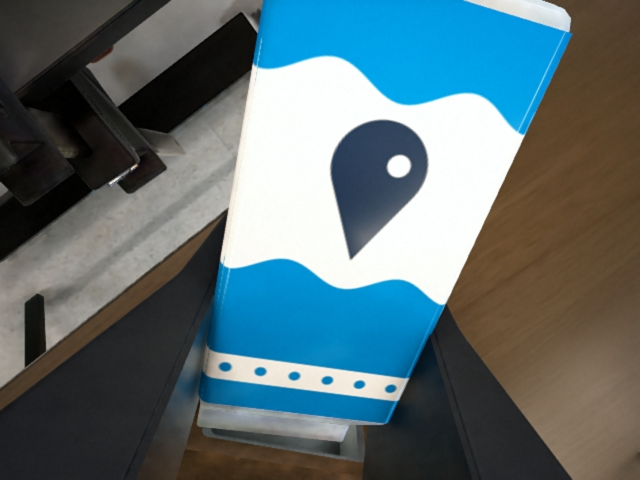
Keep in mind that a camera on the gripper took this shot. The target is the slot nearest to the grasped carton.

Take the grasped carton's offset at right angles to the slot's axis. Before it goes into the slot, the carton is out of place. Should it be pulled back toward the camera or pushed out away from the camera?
Pushed out
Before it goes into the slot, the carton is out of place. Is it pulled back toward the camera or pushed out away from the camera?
Pulled back
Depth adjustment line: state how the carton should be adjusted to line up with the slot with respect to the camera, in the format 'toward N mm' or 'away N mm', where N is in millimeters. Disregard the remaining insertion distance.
away 7 mm
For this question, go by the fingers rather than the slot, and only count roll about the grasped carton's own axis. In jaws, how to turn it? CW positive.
+4.7°
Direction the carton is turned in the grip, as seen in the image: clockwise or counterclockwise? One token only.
counterclockwise
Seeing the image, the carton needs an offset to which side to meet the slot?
The right
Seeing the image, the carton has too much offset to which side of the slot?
The left
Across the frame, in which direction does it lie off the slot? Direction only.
left
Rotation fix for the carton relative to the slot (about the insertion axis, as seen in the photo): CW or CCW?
CW
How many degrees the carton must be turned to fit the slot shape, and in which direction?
3.5° clockwise
